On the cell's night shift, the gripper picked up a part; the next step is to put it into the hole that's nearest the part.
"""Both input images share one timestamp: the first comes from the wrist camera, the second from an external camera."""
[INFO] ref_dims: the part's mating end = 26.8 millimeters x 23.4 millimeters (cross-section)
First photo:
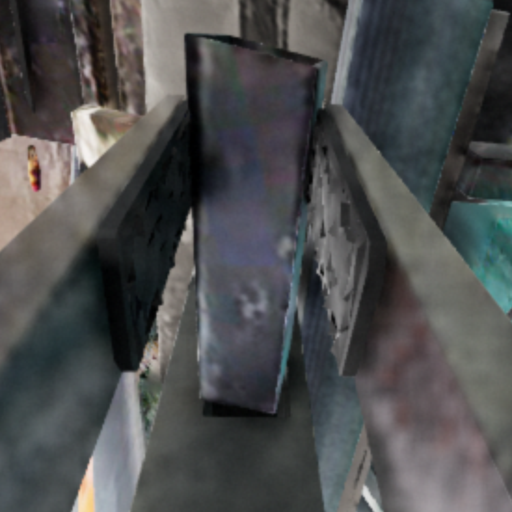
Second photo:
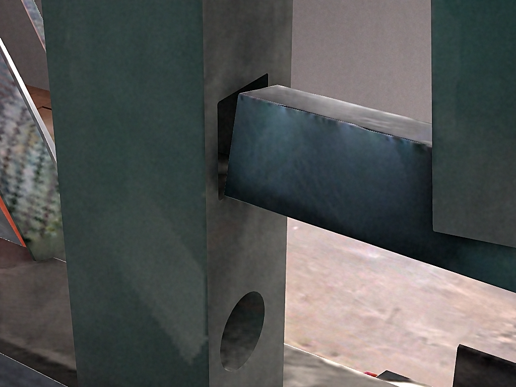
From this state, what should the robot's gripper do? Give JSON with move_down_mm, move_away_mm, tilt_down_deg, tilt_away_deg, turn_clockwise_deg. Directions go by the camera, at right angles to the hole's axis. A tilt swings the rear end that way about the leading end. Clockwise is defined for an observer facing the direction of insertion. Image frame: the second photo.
{"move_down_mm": -0.1, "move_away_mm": 0.1, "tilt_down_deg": -1, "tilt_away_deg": -1, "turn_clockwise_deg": -13}
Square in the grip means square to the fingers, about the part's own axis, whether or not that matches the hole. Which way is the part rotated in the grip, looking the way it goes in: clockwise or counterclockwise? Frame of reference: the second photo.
clockwise
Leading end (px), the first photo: (248, 370)
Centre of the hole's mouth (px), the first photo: (248, 375)
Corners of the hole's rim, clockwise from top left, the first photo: (212, 341), (285, 343), (291, 417), (202, 416)
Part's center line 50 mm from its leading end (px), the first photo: (256, 222)
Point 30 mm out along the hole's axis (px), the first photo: (252, 295)
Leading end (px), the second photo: (249, 138)
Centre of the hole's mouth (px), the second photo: (243, 136)
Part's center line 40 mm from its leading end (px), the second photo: (390, 179)
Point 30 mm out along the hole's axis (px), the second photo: (346, 163)
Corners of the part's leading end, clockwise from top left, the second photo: (235, 92), (277, 84), (262, 180), (220, 195)
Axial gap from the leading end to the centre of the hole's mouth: 1.9 mm
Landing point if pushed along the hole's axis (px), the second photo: (243, 137)
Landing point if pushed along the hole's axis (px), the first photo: (248, 375)
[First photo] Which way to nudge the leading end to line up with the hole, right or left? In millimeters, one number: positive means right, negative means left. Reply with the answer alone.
-0.1
